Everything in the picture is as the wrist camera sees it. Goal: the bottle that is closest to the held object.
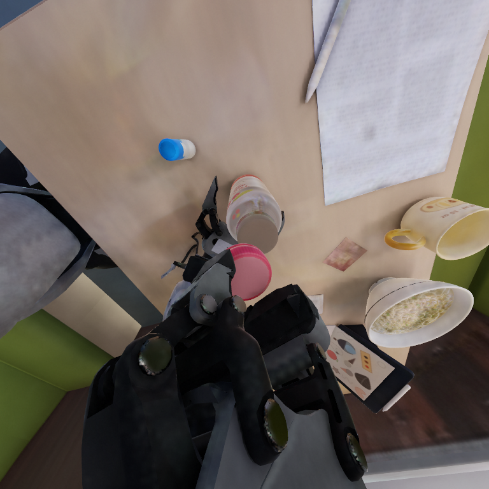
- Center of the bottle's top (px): [257, 238]
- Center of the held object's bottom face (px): [241, 267]
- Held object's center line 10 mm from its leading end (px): [244, 273]
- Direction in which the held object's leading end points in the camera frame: [-0.22, -0.33, 0.92]
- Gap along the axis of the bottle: 26.0 mm
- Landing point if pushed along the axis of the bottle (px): [241, 250]
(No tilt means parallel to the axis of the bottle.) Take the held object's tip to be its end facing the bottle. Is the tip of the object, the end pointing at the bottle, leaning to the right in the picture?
No
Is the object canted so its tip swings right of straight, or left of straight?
Left
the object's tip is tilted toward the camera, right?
no
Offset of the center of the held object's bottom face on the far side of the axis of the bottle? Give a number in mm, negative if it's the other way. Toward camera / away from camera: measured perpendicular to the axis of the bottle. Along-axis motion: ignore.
+10.6
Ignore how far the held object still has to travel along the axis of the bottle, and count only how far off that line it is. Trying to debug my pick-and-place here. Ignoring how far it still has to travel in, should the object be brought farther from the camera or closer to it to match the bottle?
Closer
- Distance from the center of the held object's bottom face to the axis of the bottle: 19.6 mm
